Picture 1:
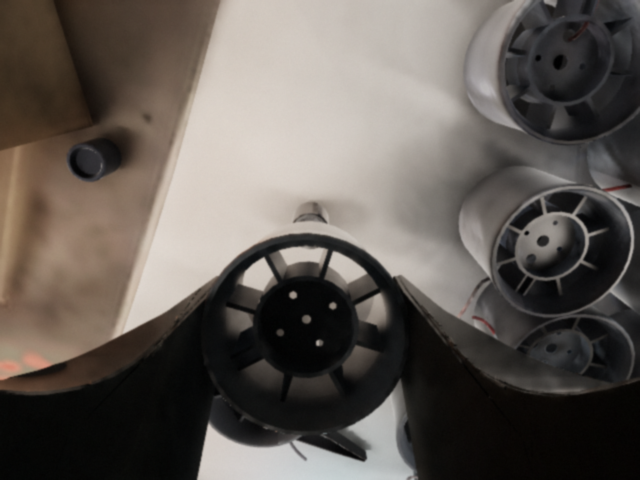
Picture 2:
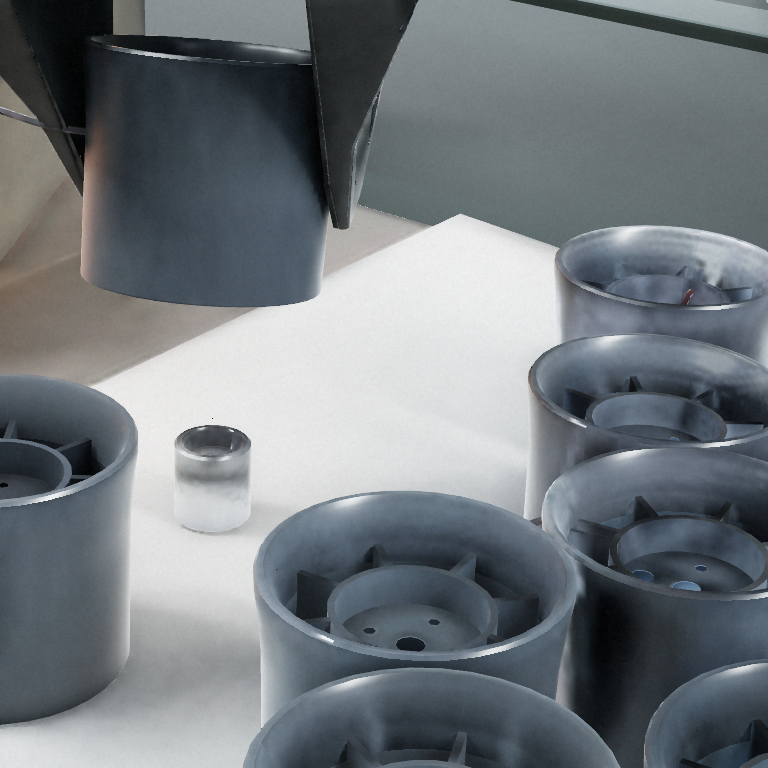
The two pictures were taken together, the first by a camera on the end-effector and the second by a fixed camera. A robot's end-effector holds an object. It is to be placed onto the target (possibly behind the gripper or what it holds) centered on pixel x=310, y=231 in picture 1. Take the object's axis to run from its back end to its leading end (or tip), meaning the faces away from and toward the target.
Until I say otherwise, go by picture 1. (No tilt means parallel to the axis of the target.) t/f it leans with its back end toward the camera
true
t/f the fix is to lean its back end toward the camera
false
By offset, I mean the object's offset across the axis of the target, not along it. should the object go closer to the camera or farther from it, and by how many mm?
closer to the camera, 8.0 mm
